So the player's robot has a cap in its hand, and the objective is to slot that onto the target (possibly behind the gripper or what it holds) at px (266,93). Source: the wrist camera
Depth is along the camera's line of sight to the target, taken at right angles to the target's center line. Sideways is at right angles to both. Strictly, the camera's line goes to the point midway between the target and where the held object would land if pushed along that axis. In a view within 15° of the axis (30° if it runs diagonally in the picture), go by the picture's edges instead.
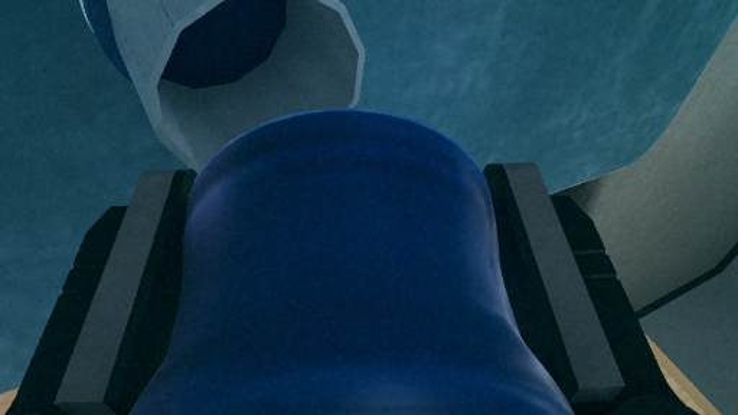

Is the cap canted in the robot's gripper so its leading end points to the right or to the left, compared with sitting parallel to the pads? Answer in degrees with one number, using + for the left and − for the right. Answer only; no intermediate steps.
2

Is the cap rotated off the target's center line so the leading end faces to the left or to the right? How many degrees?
Right, 24 degrees

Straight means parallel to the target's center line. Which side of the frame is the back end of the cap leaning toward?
Left

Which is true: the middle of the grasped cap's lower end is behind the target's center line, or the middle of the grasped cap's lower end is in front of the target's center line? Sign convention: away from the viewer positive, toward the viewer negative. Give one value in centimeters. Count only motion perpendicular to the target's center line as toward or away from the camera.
0.7

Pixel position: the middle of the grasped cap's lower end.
x=342, y=228

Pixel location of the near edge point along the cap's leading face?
x=275, y=118

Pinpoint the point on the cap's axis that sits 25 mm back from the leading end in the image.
x=348, y=380

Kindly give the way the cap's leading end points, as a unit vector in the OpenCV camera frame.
[-0.06, -0.74, 0.67]

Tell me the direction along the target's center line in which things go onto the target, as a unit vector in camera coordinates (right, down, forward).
[-0.49, -0.64, 0.59]

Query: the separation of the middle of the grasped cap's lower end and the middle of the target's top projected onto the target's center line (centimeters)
2.9 cm

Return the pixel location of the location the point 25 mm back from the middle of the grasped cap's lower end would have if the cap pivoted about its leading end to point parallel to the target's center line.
x=430, y=357

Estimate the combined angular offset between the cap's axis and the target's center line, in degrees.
26 degrees
